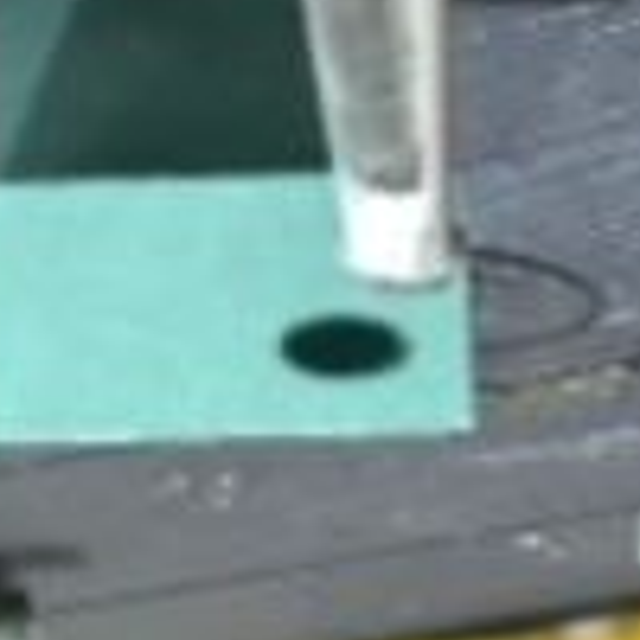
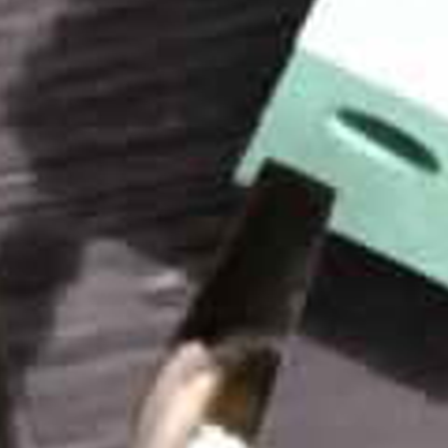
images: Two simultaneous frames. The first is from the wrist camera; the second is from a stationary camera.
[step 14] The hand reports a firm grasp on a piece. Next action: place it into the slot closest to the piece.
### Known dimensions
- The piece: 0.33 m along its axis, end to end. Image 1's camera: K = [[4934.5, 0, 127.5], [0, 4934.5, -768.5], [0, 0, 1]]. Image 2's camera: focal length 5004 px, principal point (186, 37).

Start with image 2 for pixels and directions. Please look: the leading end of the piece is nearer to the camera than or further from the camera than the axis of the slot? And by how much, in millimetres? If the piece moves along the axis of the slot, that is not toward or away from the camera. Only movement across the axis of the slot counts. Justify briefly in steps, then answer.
Leading end at (301, 174), slot at (382, 141)
Gap along the axis ≈ 3.0 mm
Pushed straight in, it lands at (315, 146)
Its miss has a component of 33.8 px further from the camera
Scale that way ≈ 8.37 px/mm
Offset = 33.8 / 8.37 = 4.0 mm
Final answer: Further, 4.0 mm
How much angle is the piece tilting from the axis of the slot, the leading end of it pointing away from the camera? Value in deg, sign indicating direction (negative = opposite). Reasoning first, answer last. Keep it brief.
Leading end at (301, 174)
10 mm back along its center line: (258, 280)
If it were straight, that would be at (254, 269)
The difference has a component of 8.6 px further from the camera
At about 8.18 px/mm, that's 8.6 / 8.18 = 1.1 mm
Its back end leans asin(1.1 / 10) = 6° that way, so its leading end points nearer to the camera
Final answer: -6
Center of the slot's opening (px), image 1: (346, 347)
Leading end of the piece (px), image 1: (405, 287)
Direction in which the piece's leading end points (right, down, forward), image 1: [0.06, 0.31, 0.95]
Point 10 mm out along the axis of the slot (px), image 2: (336, 236)
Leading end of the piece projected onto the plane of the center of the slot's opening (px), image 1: (403, 287)
